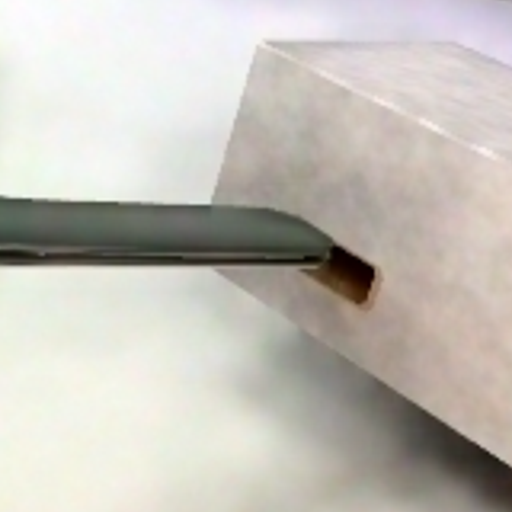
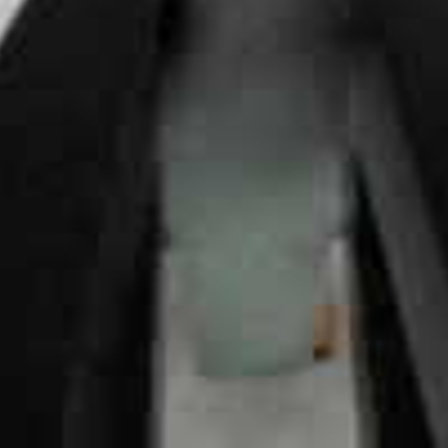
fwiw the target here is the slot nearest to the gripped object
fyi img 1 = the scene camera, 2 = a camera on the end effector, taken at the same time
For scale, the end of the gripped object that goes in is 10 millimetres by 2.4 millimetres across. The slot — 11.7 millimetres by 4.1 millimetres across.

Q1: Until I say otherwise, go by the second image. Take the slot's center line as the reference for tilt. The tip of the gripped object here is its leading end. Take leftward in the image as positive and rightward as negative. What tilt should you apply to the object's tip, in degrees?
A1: -15°
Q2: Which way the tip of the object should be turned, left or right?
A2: It should be turned to the right.
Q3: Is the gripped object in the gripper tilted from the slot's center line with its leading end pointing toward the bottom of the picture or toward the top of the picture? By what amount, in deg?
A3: 1° up
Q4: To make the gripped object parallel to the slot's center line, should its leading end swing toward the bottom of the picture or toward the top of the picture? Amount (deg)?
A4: 1° down
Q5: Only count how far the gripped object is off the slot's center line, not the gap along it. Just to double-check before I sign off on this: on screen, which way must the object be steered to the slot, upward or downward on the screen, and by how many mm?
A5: Upward, 2.8 mm
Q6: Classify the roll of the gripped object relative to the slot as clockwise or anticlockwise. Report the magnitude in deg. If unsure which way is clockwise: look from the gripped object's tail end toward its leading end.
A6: 4° anticlockwise
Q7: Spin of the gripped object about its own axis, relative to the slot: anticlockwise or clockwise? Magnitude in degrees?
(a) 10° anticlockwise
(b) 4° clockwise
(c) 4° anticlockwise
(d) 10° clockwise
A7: c
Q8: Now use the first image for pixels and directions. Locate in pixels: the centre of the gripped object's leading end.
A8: [312, 237]
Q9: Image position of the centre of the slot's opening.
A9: [322, 259]
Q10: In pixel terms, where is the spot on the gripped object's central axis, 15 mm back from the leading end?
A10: [173, 232]
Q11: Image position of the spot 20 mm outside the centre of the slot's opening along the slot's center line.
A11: [173, 287]
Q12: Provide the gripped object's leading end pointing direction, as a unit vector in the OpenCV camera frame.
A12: [0.86, 0.02, 0.51]
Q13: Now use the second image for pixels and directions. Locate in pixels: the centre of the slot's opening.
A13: [264, 336]
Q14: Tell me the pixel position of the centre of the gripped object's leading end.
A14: [253, 366]
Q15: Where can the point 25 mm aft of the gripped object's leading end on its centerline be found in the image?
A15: [253, 307]
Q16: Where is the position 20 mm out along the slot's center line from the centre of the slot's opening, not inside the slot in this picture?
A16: [200, 285]
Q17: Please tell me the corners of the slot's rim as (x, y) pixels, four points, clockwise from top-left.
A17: [201, 313], [327, 306], [329, 359], [200, 366]
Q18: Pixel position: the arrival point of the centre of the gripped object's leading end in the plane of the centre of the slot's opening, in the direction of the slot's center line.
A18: [262, 372]
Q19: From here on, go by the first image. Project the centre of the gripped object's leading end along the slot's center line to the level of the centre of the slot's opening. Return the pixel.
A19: [332, 234]
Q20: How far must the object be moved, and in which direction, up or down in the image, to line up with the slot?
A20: 2.1 mm down
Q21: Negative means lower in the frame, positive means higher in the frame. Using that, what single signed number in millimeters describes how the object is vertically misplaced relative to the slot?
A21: +2.1 mm
